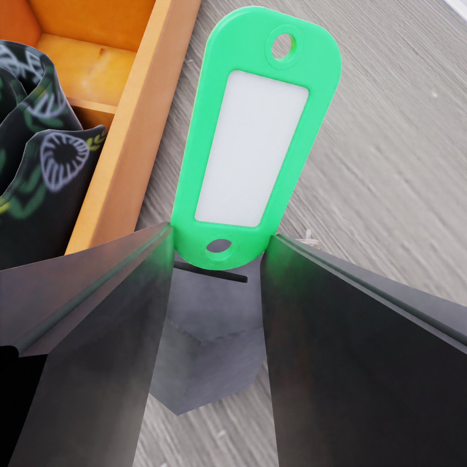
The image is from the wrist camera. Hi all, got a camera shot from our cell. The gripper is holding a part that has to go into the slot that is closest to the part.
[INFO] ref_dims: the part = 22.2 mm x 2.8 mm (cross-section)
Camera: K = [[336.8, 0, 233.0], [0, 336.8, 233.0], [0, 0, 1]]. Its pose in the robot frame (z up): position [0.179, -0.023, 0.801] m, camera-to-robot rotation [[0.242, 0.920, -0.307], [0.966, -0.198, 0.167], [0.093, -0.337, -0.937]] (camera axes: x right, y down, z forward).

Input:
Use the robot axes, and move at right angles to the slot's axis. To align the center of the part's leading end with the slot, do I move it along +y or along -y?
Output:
+y
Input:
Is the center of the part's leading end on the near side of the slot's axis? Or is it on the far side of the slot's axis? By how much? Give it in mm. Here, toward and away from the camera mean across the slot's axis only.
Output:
16 mm to the near side
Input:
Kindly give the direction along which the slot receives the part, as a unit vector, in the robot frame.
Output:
[0.51, -0.31, -0.80]
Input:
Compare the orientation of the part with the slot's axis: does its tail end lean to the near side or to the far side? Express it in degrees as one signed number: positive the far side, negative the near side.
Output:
-1
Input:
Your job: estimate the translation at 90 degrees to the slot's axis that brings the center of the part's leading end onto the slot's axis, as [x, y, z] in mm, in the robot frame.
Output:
[-11.2, 5.5, -9.2]
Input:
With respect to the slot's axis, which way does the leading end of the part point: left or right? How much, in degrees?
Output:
1° left
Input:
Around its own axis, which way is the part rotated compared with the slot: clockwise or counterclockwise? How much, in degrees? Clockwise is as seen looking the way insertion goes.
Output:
12° counterclockwise
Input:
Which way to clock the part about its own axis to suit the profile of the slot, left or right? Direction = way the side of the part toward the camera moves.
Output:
Left
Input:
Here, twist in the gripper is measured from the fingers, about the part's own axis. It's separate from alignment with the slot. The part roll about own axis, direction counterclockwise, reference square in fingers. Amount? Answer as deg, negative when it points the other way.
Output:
9
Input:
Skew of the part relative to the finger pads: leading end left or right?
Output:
Left
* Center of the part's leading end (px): [212, 267]
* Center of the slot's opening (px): [209, 272]
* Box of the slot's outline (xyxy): [170, 260, 247, 282]
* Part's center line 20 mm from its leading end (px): [235, 191]
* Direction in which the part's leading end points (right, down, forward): [-0.26, 0.78, 0.56]
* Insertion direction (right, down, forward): [-0.26, 0.80, 0.54]
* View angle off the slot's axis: 50°
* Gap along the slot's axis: 15 mm
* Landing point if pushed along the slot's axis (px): [199, 311]
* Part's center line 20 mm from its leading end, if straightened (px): [235, 190]
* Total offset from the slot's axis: 16 mm
